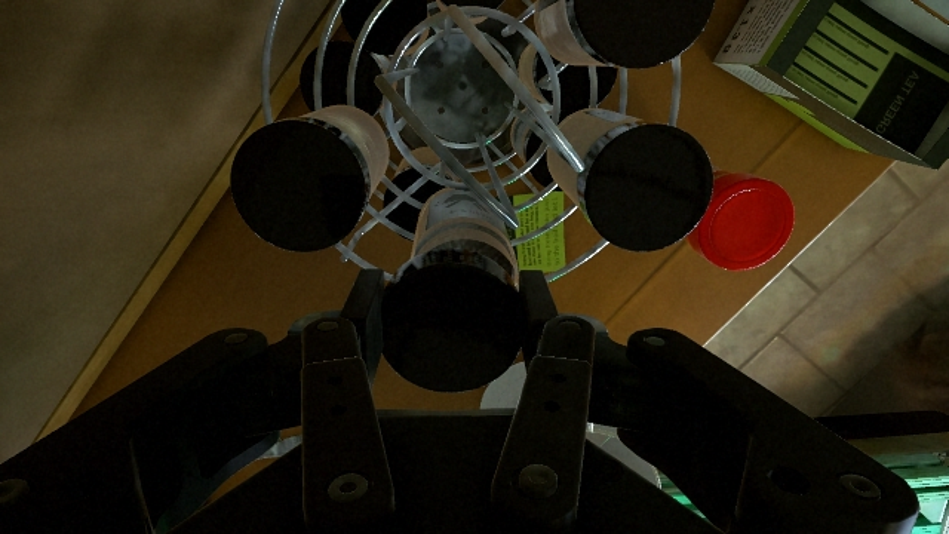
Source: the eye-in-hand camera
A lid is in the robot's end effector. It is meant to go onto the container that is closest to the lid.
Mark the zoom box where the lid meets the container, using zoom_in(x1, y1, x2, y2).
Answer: zoom_in(380, 140, 630, 390)
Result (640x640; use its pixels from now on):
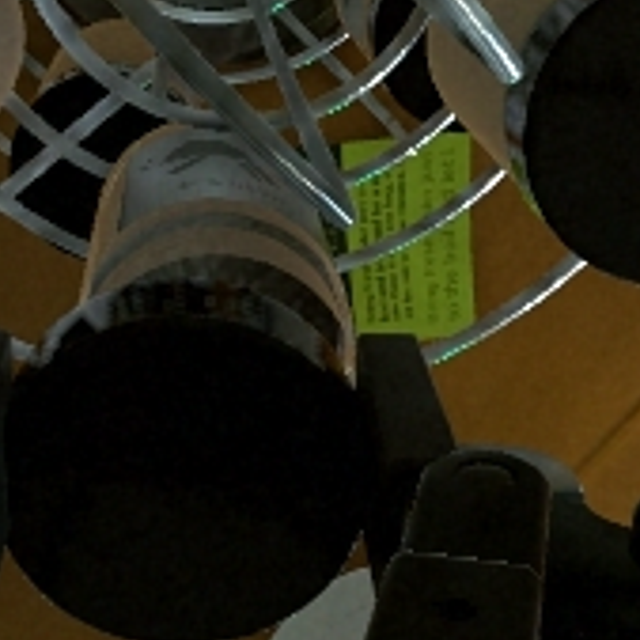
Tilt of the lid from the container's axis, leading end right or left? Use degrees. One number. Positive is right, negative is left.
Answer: 1
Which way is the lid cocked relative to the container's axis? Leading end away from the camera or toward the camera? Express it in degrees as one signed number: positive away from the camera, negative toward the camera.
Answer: -4
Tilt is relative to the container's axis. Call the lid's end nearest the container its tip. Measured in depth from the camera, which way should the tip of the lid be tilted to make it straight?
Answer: Away from the camera
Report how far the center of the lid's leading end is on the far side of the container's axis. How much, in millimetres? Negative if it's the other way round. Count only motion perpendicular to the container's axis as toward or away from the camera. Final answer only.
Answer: -3.2
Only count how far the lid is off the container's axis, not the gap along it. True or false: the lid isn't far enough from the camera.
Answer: True
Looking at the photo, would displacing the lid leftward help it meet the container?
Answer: No
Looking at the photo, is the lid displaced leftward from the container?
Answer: Yes
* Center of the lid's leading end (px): [183, 442]
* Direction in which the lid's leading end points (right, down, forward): [-0.03, -0.40, 0.91]
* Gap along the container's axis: 39.0 mm
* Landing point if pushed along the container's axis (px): [182, 334]
